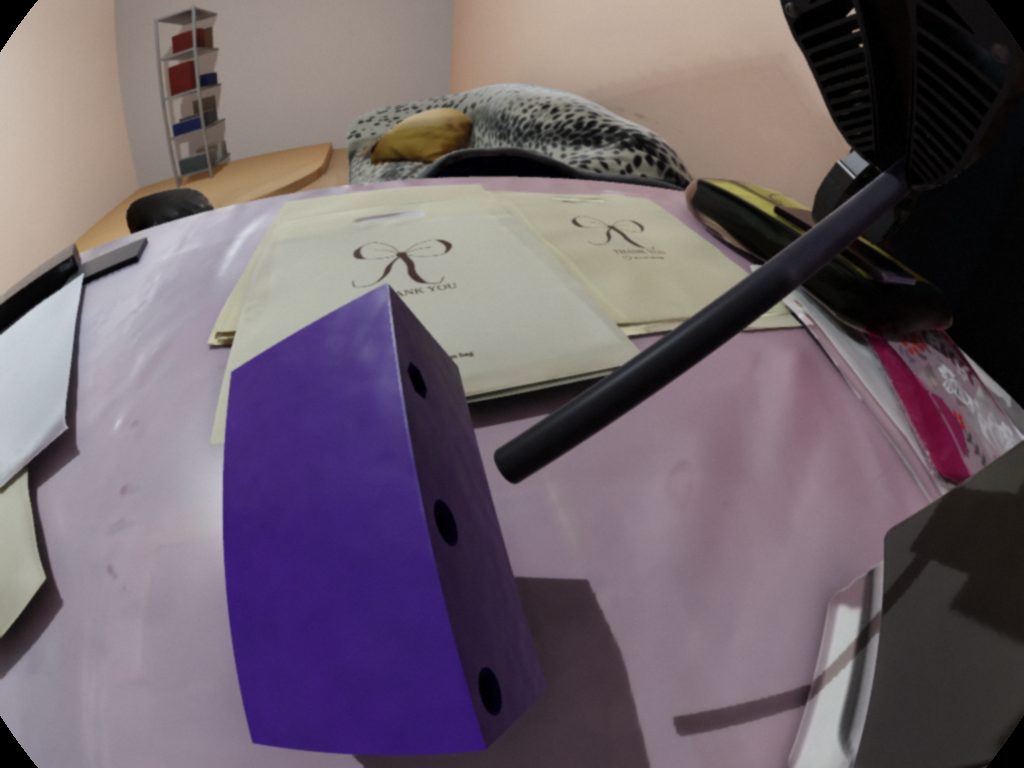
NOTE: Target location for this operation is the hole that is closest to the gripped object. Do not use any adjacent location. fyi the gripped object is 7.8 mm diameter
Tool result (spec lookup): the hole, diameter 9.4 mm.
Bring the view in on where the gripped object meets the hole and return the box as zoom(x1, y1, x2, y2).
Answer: zoom(390, 320, 700, 630)
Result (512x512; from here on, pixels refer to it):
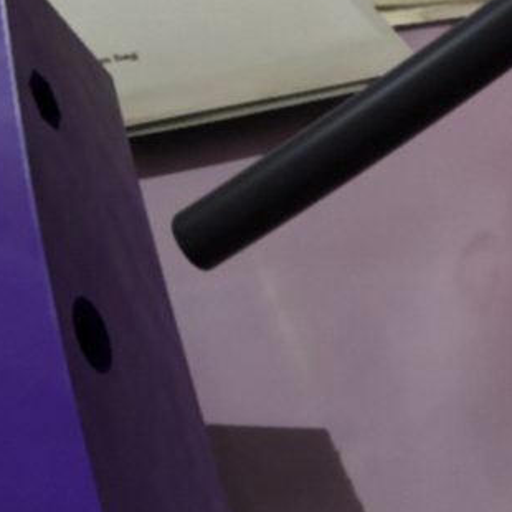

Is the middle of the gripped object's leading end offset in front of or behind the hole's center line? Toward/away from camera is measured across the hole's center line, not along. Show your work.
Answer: Leading end at (187, 246), hole at (92, 334)
Gap along the axis ≈ 12.8 mm
Pushed straight in, it lands at (92, 280)
Its miss has a component of 17.9 px away from the viewer
Scale that way ≈ 3.03 px/mm
Offset = 17.9 / 3.03 = 5.9 mm
Answer: Behind

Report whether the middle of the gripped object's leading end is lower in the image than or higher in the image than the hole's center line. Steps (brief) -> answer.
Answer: Leading end at (187, 246), hole at (92, 334)
Gap along the axis ≈ 12.8 mm
Pushed straight in, it lands at (92, 280)
Its miss has a component of 52.1 px toward the top of the picture
Scale that way ≈ 8.31 px/mm
Offset = 52.1 / 8.31 = 6.3 mm
Answer: Higher

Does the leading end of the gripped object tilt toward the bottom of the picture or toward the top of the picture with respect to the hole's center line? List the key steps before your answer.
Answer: Leading end at (187, 246)
30 mm back along its center line: (400, 105)
If it were straight, that would be at (423, 153)
The difference has a component of 51.6 px toward the top of the picture
At about 8.63 px/mm, that's 51.6 / 8.63 = 6.0 mm
Its back end leans asin(6.0 / 30) = 12° that way, so its leading end points toward the bottom of the picture
Answer: Down

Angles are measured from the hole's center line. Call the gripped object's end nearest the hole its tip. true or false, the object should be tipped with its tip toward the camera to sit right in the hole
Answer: true
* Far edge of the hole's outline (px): (106, 328)
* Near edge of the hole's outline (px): (77, 341)
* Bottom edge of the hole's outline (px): (106, 373)
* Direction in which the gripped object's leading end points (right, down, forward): [-0.81, 0.56, 0.16]
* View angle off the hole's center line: 68 deg
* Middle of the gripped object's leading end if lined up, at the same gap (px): (194, 300)
